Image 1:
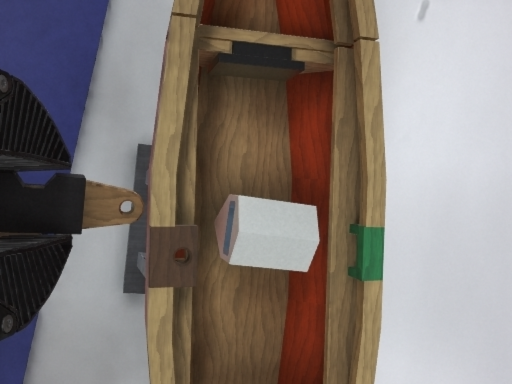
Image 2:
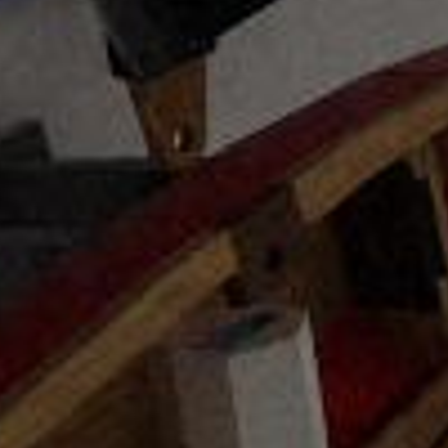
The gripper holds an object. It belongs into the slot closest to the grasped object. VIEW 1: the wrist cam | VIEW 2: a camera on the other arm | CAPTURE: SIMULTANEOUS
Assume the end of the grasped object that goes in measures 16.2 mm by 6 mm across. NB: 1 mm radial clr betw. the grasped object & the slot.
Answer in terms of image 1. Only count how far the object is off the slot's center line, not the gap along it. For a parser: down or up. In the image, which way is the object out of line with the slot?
up
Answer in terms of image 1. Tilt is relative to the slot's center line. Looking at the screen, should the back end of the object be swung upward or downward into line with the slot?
upward
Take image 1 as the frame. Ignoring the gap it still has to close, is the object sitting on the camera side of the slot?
No
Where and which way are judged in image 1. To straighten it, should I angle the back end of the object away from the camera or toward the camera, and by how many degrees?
Away from the camera, 7 degrees
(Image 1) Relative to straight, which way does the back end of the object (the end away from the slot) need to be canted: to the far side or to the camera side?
Far side
